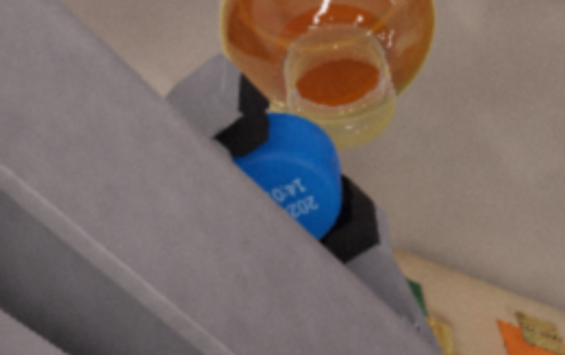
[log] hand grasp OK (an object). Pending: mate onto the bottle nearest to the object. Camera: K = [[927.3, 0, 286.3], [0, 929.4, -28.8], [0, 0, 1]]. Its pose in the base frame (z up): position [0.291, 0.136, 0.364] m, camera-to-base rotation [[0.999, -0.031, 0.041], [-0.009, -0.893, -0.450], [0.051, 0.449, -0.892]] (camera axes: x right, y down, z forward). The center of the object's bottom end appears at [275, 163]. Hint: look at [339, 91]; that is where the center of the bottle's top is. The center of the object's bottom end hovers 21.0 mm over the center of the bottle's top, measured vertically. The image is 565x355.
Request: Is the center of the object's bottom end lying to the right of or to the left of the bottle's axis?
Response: left
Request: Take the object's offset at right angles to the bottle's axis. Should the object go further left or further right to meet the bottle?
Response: right
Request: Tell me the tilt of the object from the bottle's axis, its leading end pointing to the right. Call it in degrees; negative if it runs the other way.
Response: +1
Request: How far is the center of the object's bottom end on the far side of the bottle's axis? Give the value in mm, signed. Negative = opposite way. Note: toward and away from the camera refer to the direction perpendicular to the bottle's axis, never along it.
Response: +2.6
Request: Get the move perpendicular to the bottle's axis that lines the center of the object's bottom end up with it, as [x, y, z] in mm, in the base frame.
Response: [16.4, 4.3, 0.0]
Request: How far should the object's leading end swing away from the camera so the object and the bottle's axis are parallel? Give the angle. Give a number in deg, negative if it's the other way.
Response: 0
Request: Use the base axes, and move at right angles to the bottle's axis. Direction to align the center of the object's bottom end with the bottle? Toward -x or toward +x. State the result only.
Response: +x
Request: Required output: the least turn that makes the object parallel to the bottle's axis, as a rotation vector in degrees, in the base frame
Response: [0, 1, 0]
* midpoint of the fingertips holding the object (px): [279, 146]
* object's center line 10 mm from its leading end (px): [276, 193]
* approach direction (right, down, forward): [-0.05, -0.45, 0.89]
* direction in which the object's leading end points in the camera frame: [-0.03, -0.44, 0.90]
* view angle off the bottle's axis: 35°
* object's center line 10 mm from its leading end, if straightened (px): [277, 193]
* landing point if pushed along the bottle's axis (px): [271, 108]
